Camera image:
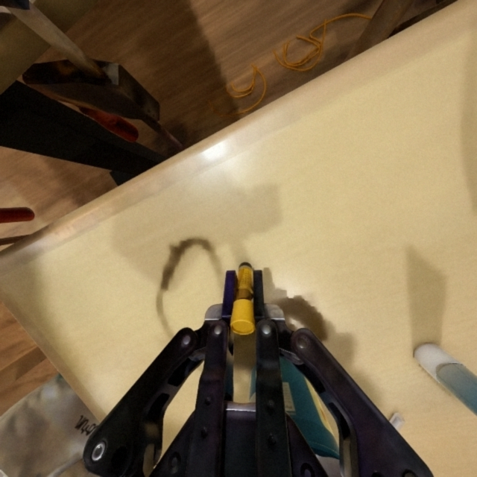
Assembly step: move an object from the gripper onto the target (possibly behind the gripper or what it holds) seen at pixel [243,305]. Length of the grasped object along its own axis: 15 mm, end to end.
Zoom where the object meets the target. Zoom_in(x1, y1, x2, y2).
zoom_in(200, 260, 300, 360)
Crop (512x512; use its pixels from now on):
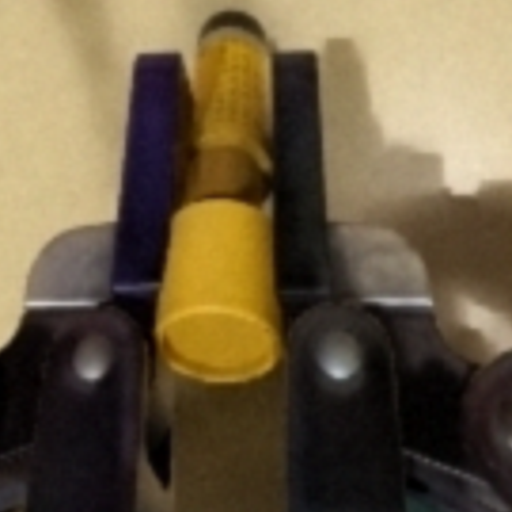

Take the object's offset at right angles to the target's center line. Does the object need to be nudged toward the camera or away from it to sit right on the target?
Away from it

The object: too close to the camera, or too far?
Too close

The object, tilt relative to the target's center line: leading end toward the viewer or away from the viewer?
Toward
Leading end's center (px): (223,235)
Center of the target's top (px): (222,230)
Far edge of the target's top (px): (220,267)
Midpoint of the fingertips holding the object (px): (231,88)
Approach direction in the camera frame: [0.06, -0.22, 0.97]
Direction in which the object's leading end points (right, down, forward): [0.07, -0.52, 0.85]
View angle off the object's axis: 53 deg
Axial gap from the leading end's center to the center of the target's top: 3.5 mm
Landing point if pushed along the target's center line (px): (224,219)
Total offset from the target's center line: 1.7 mm
